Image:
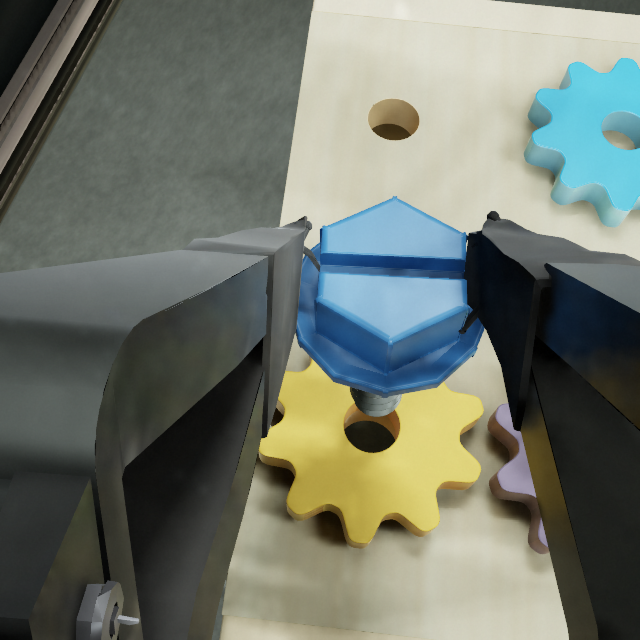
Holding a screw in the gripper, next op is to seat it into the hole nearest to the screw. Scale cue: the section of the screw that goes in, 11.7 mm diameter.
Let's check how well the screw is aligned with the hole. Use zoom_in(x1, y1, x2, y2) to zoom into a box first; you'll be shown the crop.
zoom_in(260, 260, 480, 480)
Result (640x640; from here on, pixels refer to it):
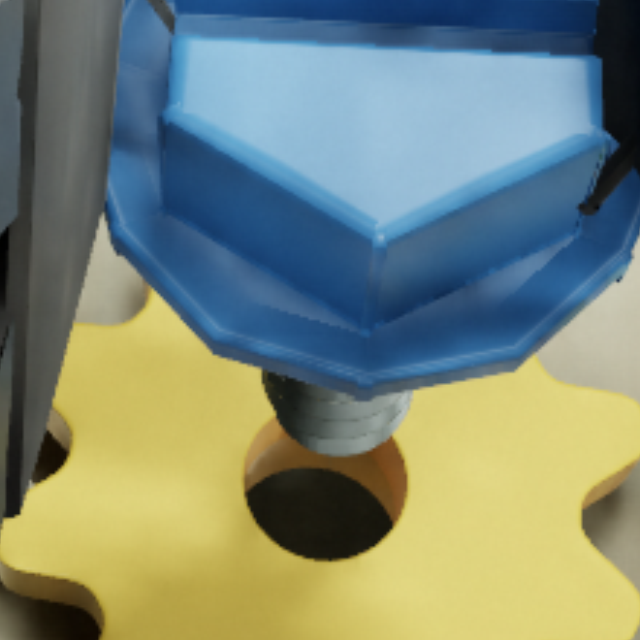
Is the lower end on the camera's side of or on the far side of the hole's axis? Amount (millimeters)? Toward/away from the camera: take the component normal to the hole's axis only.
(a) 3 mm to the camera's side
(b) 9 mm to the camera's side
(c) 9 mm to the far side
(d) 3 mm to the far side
d
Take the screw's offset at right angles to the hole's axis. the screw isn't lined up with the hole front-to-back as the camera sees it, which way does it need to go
forward, toward the camera
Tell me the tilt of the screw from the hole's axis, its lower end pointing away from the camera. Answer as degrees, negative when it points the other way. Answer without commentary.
-1
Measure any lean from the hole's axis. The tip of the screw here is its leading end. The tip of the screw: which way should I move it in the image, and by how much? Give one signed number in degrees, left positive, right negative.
3°
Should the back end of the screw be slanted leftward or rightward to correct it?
It should be slanted rightward.
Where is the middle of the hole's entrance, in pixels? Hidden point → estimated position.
(325, 479)
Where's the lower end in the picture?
(340, 393)
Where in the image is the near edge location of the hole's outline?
(301, 556)
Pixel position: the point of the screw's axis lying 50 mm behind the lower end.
(384, 91)
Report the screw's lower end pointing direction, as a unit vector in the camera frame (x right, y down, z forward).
[0.02, 0.43, 0.90]
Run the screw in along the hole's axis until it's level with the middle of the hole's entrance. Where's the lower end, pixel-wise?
(327, 439)
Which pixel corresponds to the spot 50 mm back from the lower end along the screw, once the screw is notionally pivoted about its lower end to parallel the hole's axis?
(422, 117)
